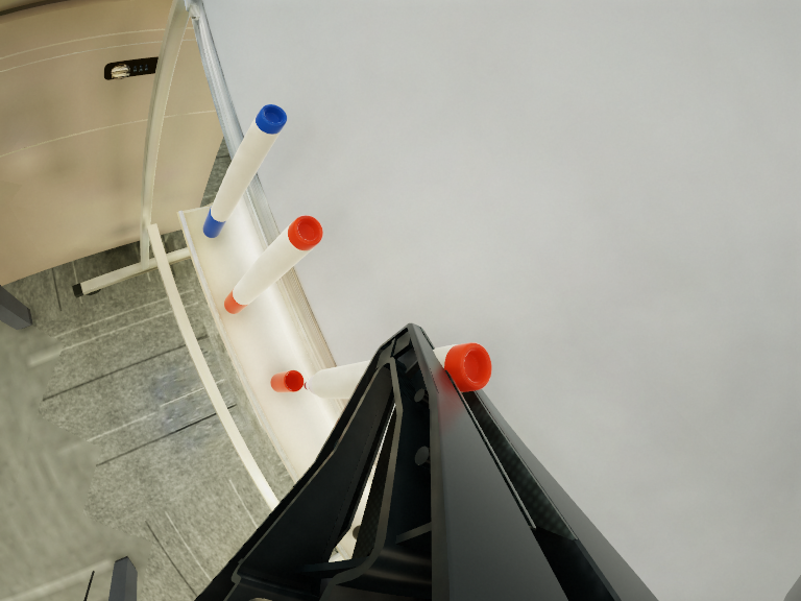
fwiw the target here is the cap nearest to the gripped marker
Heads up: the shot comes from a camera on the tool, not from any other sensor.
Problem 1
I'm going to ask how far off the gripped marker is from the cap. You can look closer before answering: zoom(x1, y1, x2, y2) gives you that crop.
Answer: zoom(260, 320, 370, 430)
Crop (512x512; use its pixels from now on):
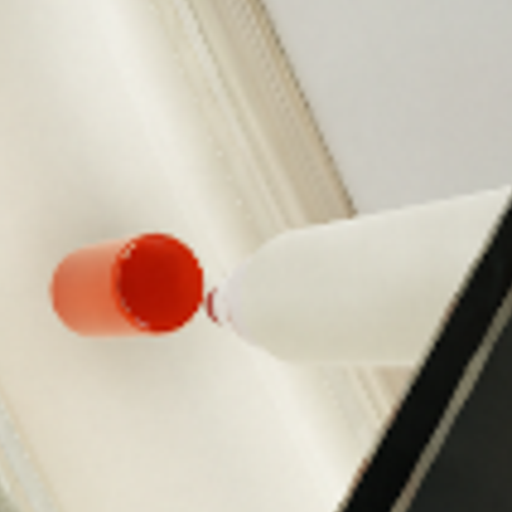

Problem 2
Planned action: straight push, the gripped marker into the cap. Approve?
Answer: Not yet. Move the gripped marker 2.7 mm up in the image and 3.6 mm away from the camera. Then push it straight in.

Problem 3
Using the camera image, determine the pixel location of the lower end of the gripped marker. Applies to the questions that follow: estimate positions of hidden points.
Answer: (212, 306)

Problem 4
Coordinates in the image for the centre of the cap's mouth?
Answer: (159, 283)

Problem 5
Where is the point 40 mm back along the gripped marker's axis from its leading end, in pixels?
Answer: (415, 287)

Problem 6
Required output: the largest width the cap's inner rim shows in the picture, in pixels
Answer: 87 px

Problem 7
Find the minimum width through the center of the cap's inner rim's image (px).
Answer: 80 px

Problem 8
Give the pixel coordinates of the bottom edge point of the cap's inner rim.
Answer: (164, 327)

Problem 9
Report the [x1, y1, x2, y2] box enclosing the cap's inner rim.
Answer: [118, 240, 198, 326]

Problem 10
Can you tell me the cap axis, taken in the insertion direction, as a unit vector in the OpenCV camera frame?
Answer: [-0.60, 0.23, 0.77]

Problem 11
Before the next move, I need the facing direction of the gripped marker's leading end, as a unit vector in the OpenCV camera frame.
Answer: [-0.58, 0.23, 0.78]

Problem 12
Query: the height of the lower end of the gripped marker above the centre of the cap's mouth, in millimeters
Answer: 22.6 mm

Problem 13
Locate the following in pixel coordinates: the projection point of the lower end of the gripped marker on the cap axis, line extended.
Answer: (244, 272)

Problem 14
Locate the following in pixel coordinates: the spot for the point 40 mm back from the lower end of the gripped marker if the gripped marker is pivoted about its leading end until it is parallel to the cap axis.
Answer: (426, 286)

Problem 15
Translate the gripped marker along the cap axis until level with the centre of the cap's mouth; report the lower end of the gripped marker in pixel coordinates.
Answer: (129, 313)
